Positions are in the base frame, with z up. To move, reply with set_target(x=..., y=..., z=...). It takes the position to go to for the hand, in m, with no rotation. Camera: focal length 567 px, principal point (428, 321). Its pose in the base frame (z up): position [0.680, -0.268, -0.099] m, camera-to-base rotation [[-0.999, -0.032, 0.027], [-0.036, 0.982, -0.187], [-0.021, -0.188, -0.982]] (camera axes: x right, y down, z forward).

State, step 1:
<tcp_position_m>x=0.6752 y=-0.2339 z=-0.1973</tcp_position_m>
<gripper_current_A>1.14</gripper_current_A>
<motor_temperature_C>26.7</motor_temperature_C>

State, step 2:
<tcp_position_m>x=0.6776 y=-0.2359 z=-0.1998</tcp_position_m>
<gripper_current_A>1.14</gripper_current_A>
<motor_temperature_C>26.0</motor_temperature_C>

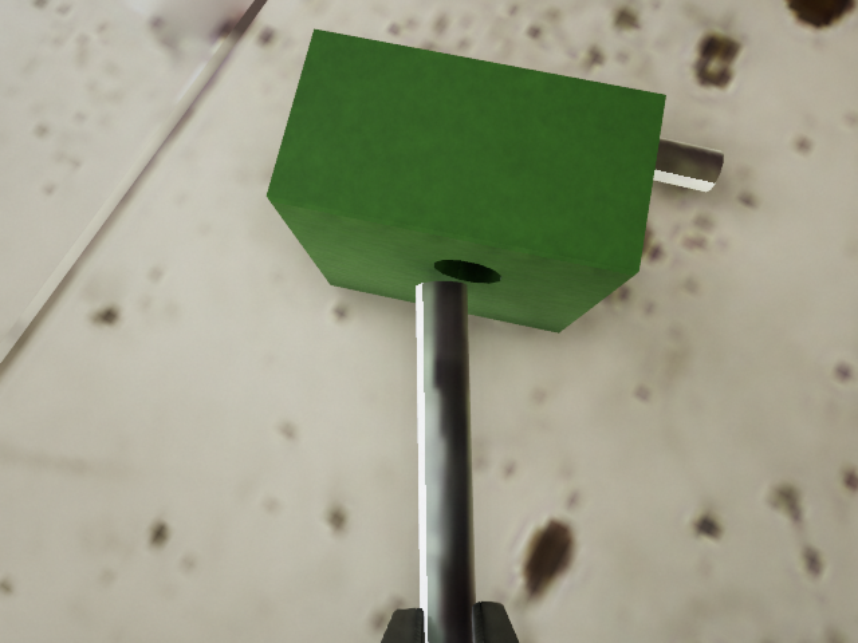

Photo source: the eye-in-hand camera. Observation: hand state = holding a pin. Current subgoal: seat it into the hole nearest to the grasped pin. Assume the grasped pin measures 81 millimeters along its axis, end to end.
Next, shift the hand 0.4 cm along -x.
set_target(x=0.6736, y=-0.2359, z=-0.1998)
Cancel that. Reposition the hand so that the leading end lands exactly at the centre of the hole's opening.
set_target(x=0.6733, y=-0.2375, z=-0.1953)
